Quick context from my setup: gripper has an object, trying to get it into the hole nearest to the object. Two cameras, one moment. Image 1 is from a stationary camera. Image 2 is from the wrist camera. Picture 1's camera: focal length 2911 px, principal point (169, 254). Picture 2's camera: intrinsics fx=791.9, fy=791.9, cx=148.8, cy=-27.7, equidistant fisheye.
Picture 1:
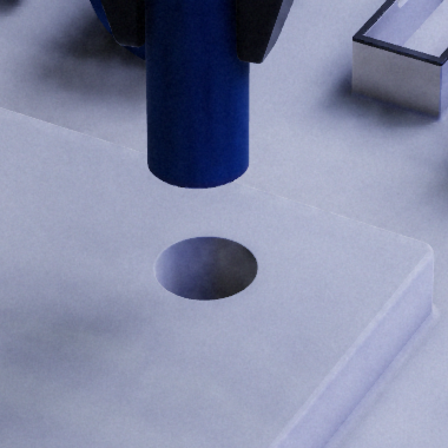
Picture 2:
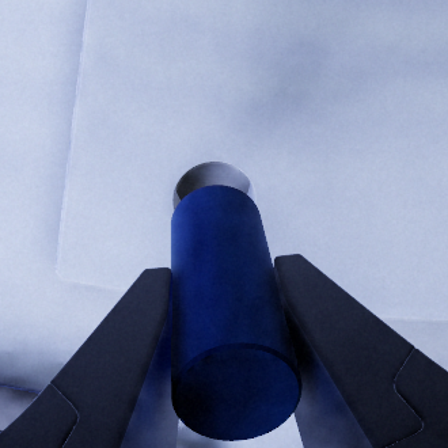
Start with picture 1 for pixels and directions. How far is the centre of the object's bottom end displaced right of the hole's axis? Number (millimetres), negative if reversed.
-0.8
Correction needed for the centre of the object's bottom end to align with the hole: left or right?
right
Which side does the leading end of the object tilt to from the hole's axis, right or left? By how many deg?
left, 1°
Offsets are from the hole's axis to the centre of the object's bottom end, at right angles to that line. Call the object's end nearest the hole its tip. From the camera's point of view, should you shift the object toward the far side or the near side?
The far side
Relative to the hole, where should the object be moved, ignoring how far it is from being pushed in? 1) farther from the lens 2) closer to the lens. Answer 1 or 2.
1
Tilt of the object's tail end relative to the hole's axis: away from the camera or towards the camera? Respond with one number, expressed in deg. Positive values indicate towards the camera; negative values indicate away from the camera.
-6
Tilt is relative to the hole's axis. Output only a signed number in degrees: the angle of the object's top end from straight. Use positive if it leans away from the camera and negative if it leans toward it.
6
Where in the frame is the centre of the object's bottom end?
(198, 165)
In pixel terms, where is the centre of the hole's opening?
(205, 267)
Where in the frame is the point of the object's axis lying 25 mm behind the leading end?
(197, 24)
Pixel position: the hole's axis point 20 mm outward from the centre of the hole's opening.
(203, 169)
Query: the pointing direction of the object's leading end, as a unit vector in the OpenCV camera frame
[0.01, 0.85, 0.52]
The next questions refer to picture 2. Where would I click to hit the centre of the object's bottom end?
(215, 224)
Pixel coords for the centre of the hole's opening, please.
(214, 200)
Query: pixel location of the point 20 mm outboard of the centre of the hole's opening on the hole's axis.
(217, 234)
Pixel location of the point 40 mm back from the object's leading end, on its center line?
(232, 355)
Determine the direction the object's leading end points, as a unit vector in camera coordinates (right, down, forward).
[0.02, -0.14, 0.99]
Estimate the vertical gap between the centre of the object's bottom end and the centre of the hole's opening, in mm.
23.0 mm
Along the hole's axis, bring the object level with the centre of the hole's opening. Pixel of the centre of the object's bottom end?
(212, 186)
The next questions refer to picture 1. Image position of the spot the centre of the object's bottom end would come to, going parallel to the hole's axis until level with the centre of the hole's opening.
(201, 278)
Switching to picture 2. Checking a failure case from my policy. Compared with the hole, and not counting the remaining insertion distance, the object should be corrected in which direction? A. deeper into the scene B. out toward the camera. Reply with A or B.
A
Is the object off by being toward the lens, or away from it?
Toward the lens, 3.1 mm.
